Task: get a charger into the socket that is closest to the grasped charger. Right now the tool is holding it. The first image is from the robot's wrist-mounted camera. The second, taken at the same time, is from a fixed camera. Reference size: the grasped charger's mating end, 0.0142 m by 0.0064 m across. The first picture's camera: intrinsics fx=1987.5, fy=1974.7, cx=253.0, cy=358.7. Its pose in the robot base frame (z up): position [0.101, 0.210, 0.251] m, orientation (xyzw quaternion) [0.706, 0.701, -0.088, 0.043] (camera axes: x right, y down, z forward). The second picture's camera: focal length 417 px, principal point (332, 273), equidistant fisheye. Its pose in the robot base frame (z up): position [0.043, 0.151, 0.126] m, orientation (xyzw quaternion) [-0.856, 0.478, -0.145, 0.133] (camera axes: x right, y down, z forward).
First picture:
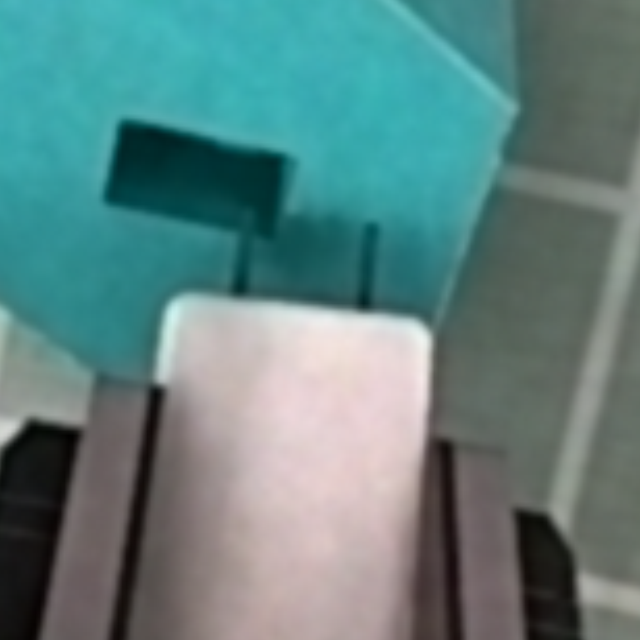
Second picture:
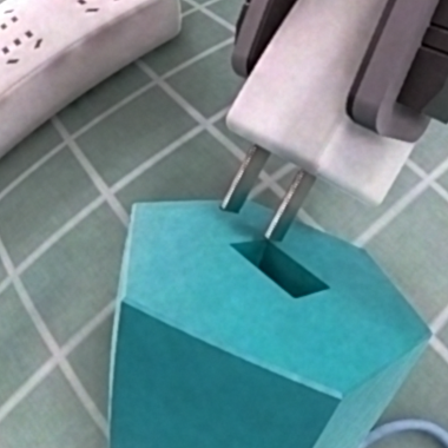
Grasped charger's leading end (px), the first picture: (309, 232)
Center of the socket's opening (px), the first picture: (199, 180)
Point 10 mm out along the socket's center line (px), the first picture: (190, 236)
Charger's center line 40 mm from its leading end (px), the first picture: (270, 562)
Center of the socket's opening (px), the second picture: (279, 265)
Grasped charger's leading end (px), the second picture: (249, 225)
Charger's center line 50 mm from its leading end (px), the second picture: (366, 23)
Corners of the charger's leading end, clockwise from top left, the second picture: (217, 207), (234, 211), (281, 242), (267, 240)
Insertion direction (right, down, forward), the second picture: [-0.38, 0.83, 0.41]
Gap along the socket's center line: 2.1 mm
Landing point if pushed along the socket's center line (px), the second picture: (246, 234)
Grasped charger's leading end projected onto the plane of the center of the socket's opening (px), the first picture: (310, 220)

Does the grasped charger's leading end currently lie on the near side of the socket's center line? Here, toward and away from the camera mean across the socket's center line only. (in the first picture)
No

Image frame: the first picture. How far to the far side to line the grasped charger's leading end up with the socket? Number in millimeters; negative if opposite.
-3.4

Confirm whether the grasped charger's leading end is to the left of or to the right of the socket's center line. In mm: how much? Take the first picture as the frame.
Right, 11.9 mm

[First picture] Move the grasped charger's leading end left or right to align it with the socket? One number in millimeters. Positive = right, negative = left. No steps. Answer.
-11.9

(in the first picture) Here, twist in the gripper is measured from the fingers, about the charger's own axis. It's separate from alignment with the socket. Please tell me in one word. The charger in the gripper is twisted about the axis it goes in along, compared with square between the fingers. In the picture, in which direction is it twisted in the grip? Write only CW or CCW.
CCW

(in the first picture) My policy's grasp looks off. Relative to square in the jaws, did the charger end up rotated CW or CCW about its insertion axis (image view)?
CCW

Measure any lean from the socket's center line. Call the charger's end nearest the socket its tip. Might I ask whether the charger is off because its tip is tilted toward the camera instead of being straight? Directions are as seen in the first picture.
Yes

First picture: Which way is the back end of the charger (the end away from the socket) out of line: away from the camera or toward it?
Away from the camera

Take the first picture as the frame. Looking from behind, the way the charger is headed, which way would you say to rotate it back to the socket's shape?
Clockwise.

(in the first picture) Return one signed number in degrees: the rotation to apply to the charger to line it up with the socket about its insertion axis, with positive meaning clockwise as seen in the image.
8

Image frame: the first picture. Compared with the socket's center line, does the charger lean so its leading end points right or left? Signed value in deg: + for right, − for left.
1

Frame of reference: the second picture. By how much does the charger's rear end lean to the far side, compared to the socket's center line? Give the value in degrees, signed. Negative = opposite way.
12

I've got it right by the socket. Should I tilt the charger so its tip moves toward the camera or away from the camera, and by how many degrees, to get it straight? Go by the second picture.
Tip away from the camera, 12°
